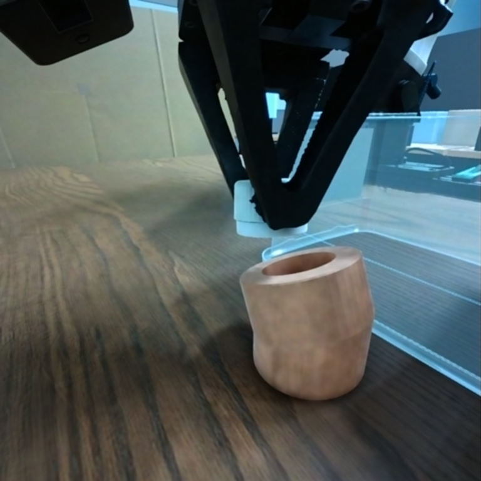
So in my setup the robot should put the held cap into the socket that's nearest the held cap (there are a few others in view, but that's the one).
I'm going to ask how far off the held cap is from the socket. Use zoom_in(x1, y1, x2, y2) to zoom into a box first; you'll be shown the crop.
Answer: zoom_in(170, 190, 370, 390)
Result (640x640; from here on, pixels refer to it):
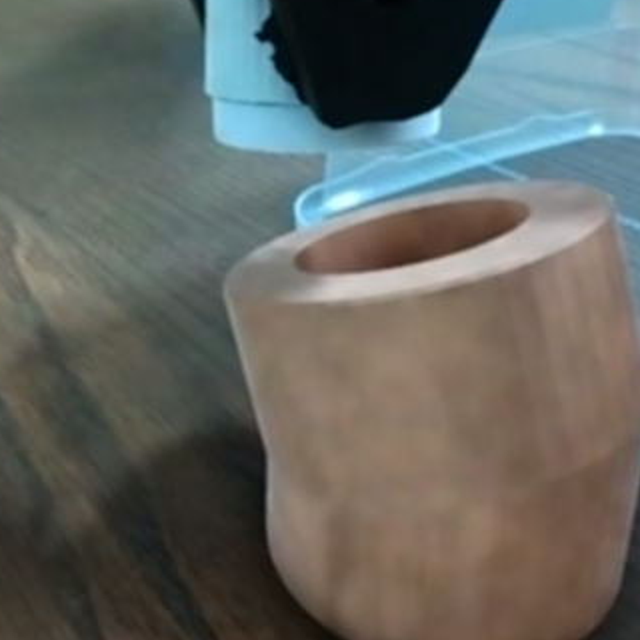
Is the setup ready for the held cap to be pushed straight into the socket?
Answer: Not yet. Tilt the held cap's tail end 13° left and 3° away from the camera, pivoting on its leading end. Shift the held cap 7.3 mm right. Then guide it straight in.
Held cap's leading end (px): (325, 134)
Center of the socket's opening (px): (408, 234)
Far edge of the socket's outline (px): (400, 211)
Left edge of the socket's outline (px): (292, 261)
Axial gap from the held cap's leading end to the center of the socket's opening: 15.5 mm
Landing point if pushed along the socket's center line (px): (354, 247)
